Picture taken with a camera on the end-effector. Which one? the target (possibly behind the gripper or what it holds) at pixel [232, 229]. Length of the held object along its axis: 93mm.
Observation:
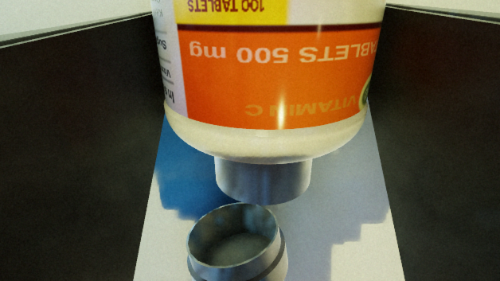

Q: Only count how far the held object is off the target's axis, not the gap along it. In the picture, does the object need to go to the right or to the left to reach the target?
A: It needs to go to the left.

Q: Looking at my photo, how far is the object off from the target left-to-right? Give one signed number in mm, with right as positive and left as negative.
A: +15.1 mm

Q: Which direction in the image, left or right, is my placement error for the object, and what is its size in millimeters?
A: Right, 15.1 mm

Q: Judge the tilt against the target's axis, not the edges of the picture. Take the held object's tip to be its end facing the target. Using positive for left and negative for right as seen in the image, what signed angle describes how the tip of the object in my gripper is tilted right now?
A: 9°

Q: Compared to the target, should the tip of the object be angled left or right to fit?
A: Right.

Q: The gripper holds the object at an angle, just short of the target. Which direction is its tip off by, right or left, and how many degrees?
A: Left, 9 degrees

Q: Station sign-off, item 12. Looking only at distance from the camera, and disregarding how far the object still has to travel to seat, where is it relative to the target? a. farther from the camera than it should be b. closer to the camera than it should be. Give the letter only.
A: b

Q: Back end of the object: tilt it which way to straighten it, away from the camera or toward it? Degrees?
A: Away from the camera, 7°

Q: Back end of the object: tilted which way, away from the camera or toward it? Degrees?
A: Toward the camera, 7°

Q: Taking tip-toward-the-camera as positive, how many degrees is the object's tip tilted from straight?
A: -7 degrees
